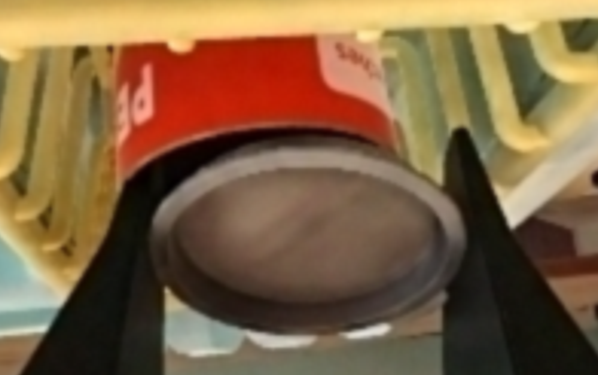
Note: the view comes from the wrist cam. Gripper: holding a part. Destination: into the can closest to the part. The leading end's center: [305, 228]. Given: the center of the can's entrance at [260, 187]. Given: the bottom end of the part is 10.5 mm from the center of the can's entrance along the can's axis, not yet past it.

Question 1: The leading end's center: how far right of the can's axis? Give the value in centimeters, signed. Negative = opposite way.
0.88
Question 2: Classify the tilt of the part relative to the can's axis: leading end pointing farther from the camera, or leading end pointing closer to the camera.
farther
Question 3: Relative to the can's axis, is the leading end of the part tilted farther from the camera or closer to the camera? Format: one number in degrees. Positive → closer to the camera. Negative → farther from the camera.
-19
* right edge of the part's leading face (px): [440, 222]
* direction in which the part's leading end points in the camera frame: [0.01, -0.80, 0.60]
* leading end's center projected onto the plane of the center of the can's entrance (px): [300, 183]
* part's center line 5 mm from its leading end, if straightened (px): [308, 250]
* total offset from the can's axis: 0.88 cm
